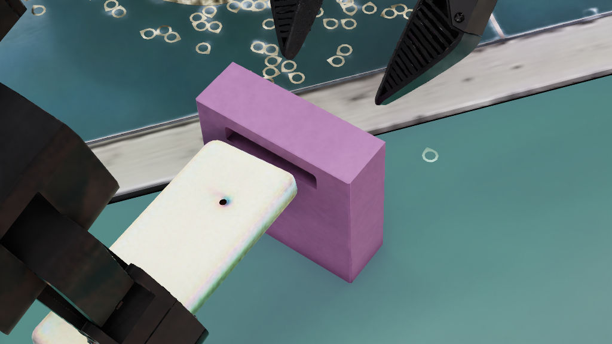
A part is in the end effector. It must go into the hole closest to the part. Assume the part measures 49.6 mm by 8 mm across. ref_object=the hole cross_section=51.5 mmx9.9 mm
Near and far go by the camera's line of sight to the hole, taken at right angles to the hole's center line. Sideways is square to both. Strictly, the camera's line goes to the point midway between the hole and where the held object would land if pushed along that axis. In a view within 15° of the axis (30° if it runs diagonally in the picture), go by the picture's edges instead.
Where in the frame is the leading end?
(256, 160)
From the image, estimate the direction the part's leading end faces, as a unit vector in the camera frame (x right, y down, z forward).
[0.58, -0.68, 0.45]
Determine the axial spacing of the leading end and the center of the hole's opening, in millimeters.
9.1 mm
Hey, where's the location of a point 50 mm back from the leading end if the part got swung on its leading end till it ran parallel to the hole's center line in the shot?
(184, 238)
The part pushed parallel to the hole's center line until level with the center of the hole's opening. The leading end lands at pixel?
(269, 147)
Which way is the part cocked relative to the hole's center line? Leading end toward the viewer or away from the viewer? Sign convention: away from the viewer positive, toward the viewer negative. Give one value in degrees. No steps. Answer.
-1.3
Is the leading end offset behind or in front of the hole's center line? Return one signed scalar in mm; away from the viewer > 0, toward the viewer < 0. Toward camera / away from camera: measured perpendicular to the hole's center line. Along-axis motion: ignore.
-6.4
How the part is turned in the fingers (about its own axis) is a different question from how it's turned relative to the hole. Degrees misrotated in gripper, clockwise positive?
-7.2°
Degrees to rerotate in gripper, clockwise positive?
+7.2°
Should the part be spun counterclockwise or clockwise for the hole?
Clockwise
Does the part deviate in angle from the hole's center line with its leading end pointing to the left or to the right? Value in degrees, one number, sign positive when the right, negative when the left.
-1.1
